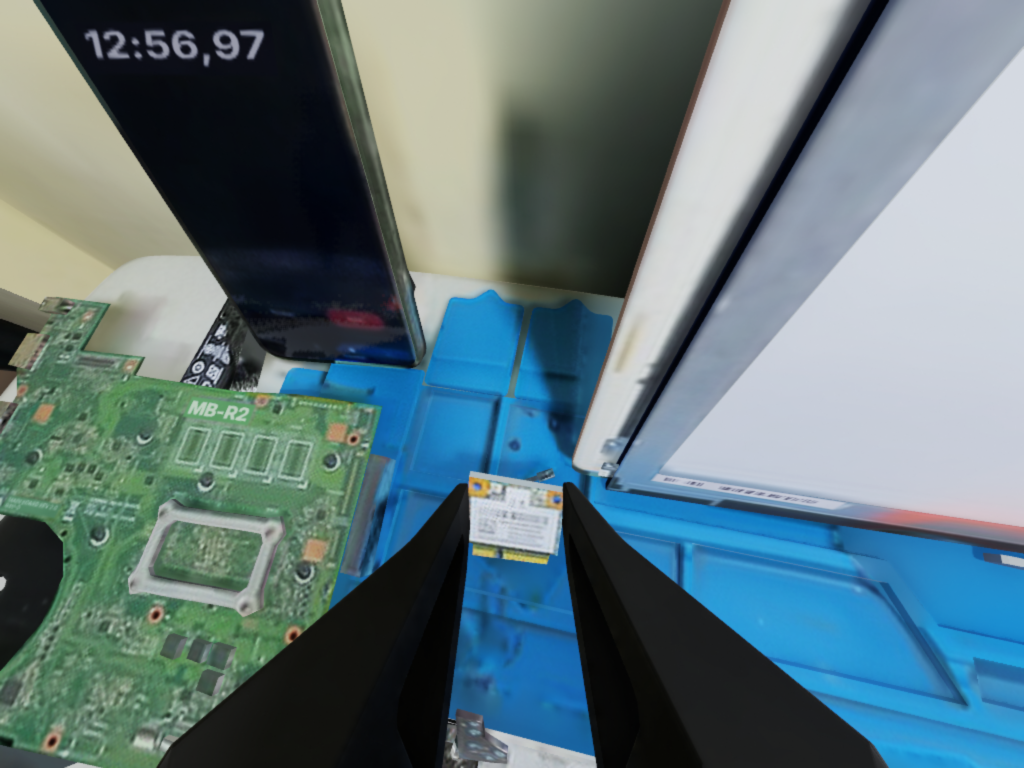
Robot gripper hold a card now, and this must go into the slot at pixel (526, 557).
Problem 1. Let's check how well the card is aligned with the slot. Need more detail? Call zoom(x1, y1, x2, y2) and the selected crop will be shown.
zoom(330, 158, 940, 768)
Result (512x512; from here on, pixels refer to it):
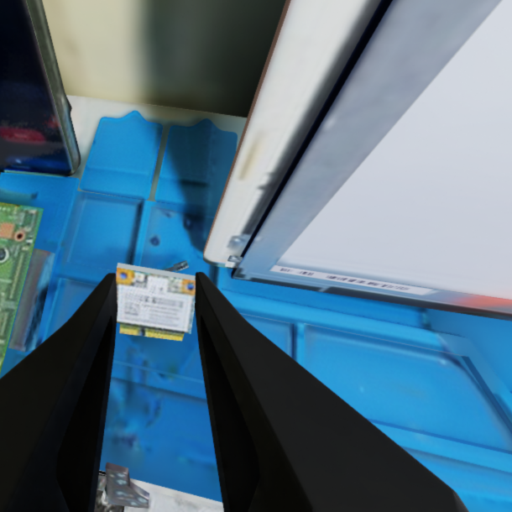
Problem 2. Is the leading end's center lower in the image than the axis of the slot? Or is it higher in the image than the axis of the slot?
higher
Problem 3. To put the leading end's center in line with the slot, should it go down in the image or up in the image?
down
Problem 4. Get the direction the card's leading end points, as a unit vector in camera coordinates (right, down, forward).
[0.01, -0.27, 0.96]
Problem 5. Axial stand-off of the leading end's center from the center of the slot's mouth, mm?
Hard to tell from nearly end-on: probably 13 to 28 mm. A look from the side would help.
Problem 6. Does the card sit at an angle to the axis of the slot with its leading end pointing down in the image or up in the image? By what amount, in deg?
up, 35 degrees
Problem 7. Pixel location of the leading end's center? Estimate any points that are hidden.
(154, 300)
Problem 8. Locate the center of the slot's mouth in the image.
(164, 334)
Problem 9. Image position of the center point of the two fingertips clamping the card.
(155, 284)
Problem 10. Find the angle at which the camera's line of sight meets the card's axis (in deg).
37 degrees
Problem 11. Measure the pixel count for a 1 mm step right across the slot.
2.2
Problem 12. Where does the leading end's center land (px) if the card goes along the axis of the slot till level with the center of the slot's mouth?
(157, 299)
